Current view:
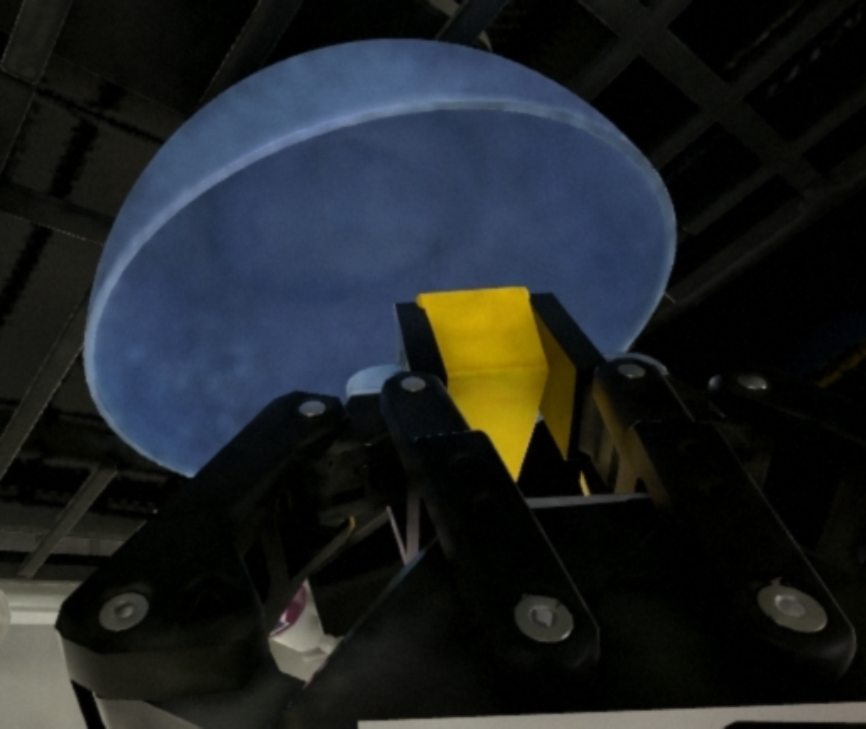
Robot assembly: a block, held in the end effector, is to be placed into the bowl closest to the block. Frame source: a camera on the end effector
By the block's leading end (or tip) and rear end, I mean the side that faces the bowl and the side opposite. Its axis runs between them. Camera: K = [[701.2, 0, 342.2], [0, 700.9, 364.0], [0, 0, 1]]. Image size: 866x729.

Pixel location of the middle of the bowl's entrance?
(389, 354)

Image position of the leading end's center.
(455, 391)

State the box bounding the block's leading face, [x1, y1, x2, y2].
[403, 283, 527, 468]

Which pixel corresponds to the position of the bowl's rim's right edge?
(666, 264)

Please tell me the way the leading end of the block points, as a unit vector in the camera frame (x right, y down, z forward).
[-0.07, -0.77, 0.63]

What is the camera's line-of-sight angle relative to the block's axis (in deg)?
55°

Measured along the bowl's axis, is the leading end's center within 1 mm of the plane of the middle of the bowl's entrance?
no

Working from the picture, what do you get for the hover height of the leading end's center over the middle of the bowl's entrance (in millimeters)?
18.4 mm

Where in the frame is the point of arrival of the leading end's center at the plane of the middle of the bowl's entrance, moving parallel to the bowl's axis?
(437, 339)

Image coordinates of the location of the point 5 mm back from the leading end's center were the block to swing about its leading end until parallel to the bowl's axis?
(460, 405)

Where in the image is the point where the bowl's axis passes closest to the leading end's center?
(404, 405)

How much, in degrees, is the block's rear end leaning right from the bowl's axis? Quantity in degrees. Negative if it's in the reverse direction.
-6

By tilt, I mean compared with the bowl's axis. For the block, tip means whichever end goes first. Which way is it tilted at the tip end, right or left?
right

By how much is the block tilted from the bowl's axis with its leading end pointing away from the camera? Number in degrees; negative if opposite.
5
